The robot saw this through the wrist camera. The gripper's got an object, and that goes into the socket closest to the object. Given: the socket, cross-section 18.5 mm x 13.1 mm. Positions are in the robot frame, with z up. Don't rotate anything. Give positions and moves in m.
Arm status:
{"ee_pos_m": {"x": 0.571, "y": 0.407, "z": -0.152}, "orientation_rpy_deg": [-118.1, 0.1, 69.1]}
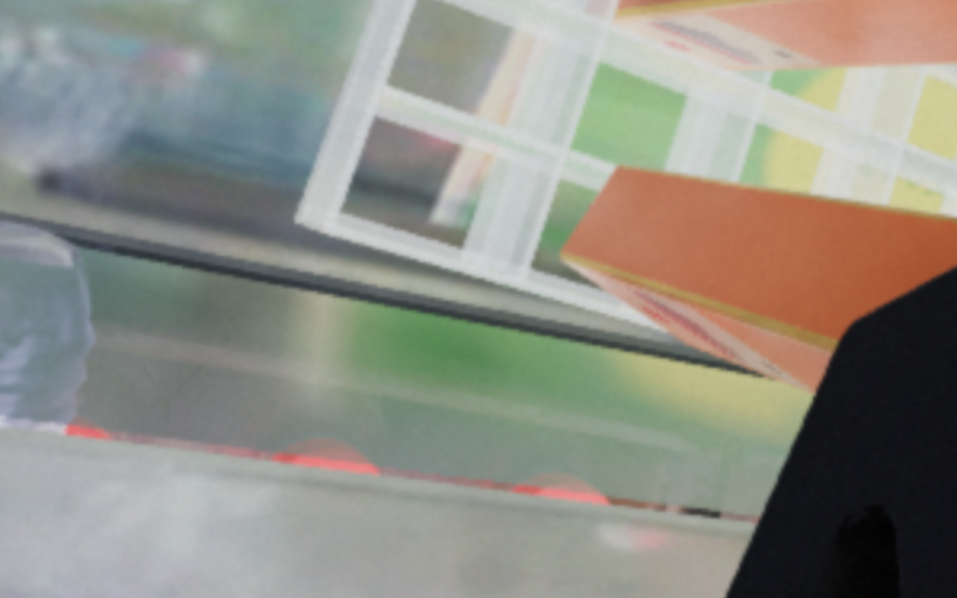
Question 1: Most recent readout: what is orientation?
[-118.1, 0.1, 69.1]

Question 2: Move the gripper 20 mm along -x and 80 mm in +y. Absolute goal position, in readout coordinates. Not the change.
{"x": 0.551, "y": 0.487, "z": -0.152}
